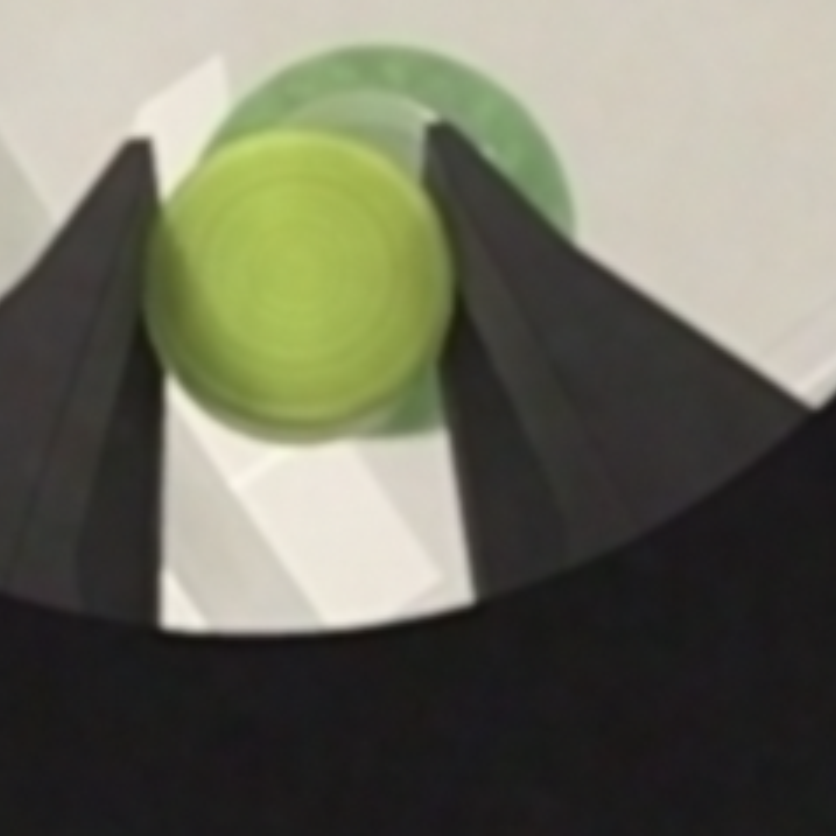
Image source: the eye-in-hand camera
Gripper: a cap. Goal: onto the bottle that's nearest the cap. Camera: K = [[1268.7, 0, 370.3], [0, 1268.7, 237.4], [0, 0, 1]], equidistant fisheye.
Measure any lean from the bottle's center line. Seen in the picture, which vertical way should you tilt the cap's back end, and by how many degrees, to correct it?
Down, 10.3°
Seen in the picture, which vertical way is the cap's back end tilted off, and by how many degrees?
Up, 10.3°
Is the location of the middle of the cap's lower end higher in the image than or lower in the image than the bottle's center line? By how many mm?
Lower, 14 mm
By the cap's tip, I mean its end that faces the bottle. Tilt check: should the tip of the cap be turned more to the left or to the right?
right
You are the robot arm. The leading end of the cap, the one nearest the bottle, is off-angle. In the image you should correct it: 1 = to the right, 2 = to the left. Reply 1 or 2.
1
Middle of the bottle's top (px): [354, 196]
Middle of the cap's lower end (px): [298, 300]
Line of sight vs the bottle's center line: 9.5 deg
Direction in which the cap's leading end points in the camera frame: [-0.04, 0.29, 0.96]
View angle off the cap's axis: 13.9 deg
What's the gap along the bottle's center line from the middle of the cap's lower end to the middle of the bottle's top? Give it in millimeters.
Unclear from nearly end-on: about 17 to 33 mm. A side view would settle it.
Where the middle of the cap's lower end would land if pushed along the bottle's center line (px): [319, 310]
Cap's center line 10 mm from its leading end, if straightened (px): [285, 293]
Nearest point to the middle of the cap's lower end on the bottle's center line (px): [338, 168]
